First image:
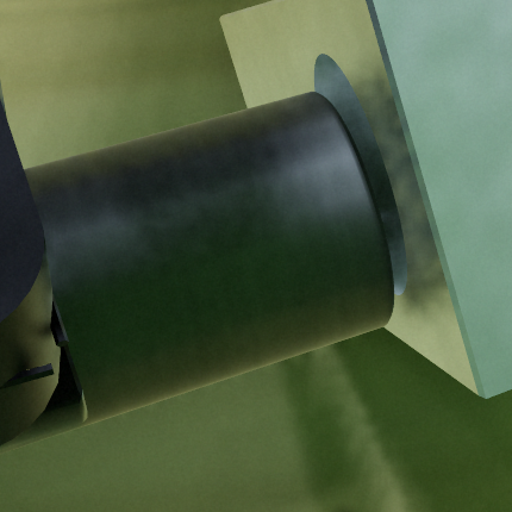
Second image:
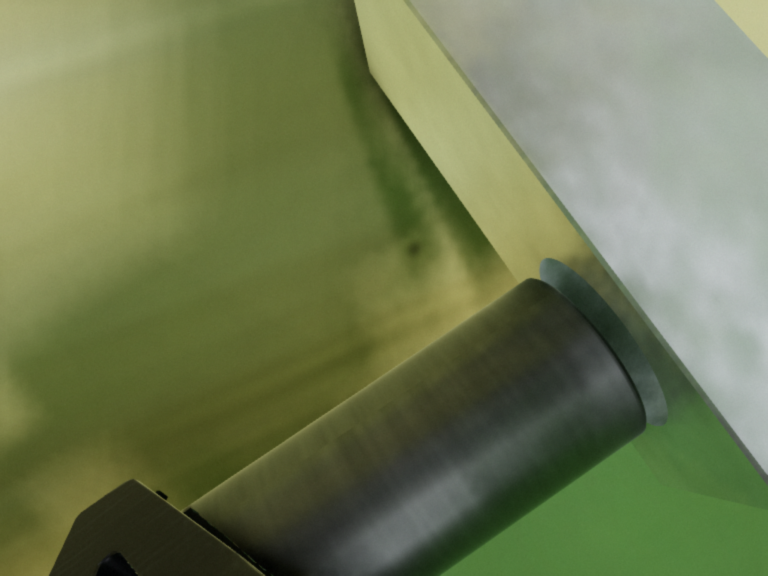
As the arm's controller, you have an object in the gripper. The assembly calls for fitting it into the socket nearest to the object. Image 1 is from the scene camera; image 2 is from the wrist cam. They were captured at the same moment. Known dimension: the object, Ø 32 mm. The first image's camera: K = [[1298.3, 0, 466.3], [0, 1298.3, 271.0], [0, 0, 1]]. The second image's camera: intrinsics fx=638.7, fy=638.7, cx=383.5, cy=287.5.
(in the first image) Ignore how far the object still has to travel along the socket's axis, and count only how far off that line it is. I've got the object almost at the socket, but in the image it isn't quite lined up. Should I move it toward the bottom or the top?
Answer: top
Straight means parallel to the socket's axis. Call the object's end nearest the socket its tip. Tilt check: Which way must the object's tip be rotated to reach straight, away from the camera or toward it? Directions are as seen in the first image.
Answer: The tip must be rotated 2° toward the camera.
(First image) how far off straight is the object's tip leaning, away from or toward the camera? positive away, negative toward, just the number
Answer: +2°
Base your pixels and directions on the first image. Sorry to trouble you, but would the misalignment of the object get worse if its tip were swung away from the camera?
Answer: Yes
